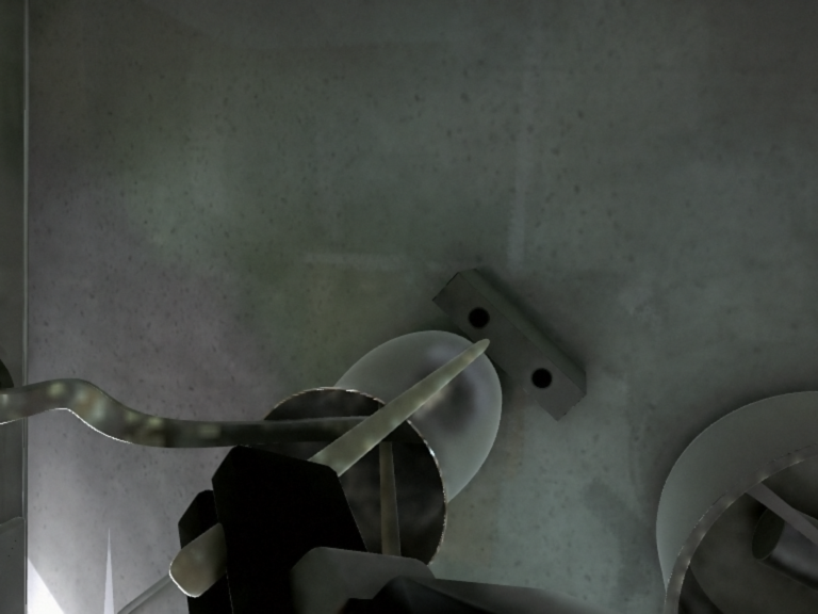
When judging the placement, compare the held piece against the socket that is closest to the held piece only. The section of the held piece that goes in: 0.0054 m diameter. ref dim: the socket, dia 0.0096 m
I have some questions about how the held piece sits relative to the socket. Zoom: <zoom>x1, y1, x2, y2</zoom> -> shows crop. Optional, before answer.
<zoom>420, 280, 530, 390</zoom>
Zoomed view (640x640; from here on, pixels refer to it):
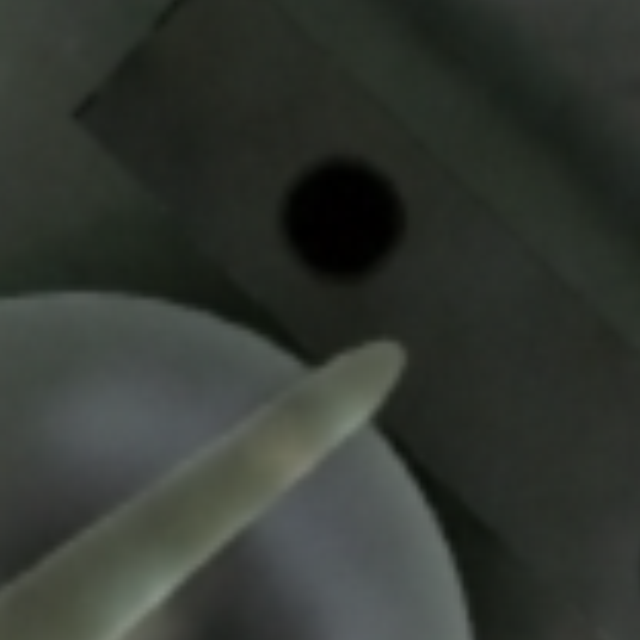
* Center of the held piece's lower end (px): x=391, y=355
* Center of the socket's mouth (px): x=340, y=220
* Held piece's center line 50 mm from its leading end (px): x=266, y=453
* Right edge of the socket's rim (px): x=395, y=222
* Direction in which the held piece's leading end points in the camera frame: [0.30, -0.09, 0.95]
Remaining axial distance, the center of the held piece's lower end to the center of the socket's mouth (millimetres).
Can't tell exactly when looking along the axis: probably 0 to 26 mm. A look from the side would help.
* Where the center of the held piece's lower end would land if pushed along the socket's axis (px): x=408, y=338
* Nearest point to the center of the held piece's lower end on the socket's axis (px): x=322, y=233
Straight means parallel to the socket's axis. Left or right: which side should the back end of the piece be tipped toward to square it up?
Right
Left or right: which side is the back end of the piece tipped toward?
Left
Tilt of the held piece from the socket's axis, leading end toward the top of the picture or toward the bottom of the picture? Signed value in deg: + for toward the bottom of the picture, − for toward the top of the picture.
+1
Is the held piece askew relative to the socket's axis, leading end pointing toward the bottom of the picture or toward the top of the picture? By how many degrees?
Down, 1°
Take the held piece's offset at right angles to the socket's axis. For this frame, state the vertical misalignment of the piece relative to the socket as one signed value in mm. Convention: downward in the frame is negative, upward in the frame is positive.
-10.1 mm
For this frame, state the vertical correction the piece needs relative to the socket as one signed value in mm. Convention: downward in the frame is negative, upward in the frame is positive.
+10.1 mm
